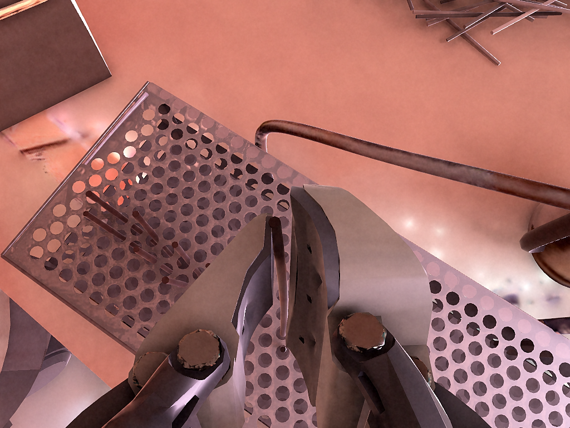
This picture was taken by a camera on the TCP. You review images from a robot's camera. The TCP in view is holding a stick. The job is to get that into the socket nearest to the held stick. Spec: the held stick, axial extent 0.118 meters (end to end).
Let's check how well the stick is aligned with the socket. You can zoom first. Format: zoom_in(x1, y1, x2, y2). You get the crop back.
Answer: zoom_in(220, 290, 320, 390)
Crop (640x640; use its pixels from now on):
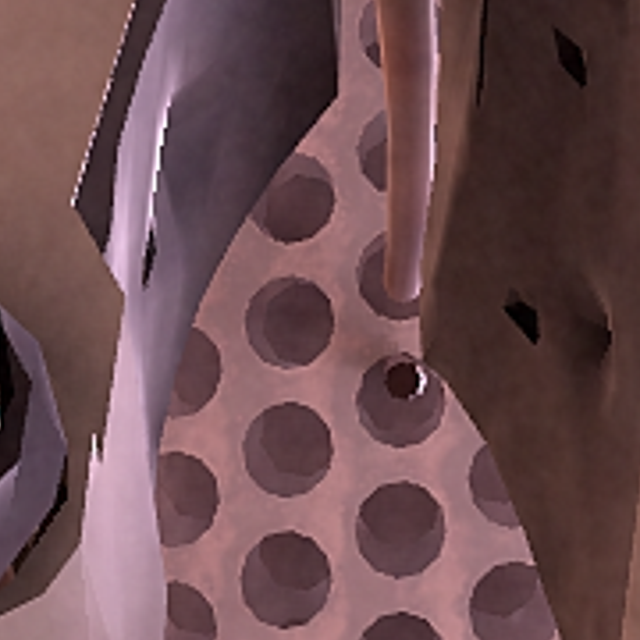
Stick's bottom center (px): [403, 283]
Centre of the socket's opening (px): [401, 274]
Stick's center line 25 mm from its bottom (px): [396, 195]
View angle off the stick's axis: 13 degrees
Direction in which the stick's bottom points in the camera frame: [0.01, 0.47, 0.88]
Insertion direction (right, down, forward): [-0.01, 0.27, 0.96]
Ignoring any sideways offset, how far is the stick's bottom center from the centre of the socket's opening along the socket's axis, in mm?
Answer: Can't tell exactly when looking along the axis: roughly 24 to 52 mm. A side view would help.
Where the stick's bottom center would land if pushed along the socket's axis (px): [400, 292]
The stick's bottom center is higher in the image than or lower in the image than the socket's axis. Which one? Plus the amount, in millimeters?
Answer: 1.6 mm lower
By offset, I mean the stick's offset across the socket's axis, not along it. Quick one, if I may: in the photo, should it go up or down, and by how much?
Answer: Up, 1.6 mm
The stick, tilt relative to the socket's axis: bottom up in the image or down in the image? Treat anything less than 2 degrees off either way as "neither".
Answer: Down
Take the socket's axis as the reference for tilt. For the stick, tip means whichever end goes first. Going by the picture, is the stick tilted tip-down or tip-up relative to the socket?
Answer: tip-down
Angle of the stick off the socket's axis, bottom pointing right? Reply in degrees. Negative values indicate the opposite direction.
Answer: +1
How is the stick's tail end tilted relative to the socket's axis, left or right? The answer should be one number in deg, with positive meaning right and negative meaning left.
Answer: -1
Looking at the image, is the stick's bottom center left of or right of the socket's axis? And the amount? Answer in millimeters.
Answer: 0.0 mm
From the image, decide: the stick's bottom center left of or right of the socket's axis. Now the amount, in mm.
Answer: 0.0 mm
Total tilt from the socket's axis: 12 degrees
